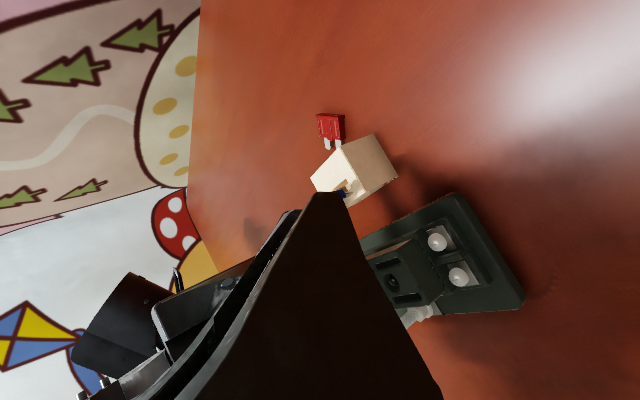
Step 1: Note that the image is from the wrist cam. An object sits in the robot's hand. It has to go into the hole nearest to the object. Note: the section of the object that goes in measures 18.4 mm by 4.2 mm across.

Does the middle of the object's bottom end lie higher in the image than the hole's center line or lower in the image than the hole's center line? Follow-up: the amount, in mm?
lower, 5 mm

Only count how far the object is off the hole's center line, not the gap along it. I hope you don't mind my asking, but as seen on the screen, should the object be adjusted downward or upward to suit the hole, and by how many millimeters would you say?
Upward, 5 mm

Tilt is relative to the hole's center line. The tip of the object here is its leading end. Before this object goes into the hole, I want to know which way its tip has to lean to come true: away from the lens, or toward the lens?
Toward the lens

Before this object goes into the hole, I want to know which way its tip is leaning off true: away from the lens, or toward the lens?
Away from the lens

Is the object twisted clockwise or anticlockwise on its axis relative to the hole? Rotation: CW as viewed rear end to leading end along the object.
anticlockwise

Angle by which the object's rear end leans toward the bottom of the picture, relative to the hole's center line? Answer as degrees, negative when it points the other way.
-8

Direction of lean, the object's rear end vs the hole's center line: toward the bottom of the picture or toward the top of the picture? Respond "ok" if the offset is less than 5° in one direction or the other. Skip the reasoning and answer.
up

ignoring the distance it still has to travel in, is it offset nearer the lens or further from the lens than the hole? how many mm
nearer the lens, 6 mm

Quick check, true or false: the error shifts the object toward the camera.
True
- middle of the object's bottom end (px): (346, 198)
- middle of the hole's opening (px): (339, 191)
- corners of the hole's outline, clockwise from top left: (327, 193), (345, 178), (351, 188), (332, 202)
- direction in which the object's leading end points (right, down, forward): [0.78, -0.21, 0.59]
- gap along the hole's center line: 2 mm
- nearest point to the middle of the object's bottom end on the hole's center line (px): (335, 192)
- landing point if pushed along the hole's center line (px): (349, 196)
